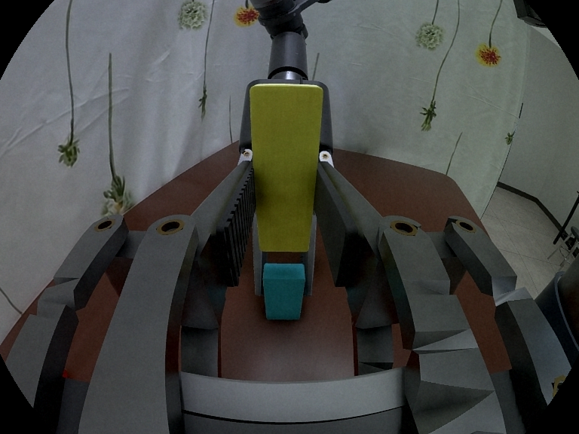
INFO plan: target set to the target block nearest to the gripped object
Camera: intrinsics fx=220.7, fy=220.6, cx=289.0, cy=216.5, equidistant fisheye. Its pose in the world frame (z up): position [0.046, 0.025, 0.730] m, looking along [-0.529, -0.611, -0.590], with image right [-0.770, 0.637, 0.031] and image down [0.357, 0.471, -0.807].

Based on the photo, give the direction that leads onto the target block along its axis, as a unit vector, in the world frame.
[0.00, 0.00, -1.00]
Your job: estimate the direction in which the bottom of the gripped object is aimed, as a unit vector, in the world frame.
[-0.02, -0.01, -1.00]
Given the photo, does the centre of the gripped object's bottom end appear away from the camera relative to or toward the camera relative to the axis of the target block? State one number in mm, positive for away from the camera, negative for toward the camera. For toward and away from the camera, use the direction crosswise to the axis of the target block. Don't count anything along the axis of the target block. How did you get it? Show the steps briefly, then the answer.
Bottom at (284, 244), target block at (284, 270)
Gap along the axis ≈ 25.7 mm
Pushed straight on, it lands at (283, 271)
Its miss has a component of 0.8 px toward the camera
Scale that way ≈ 1.11 px/mm
Offset = 0.8 / 1.11 = 0.7 mm
=> -0.7
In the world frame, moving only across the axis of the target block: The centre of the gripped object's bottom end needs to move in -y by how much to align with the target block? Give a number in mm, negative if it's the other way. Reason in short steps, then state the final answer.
Move right ≈ 0.3 mm, along [-0.77, 0.64, 0.00]
Move away from the camera ≈ 0.7 mm, along [-0.64, -0.77, 0.00]
y: 0.3 × 0.64 + 0.7 × -0.77 = -0.3 mm
=> 0.3
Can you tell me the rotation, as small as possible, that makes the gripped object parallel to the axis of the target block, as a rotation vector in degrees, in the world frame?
[1, -1, 0]
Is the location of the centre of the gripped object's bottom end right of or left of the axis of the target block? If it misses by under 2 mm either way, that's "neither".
neither
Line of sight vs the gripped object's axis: 46°
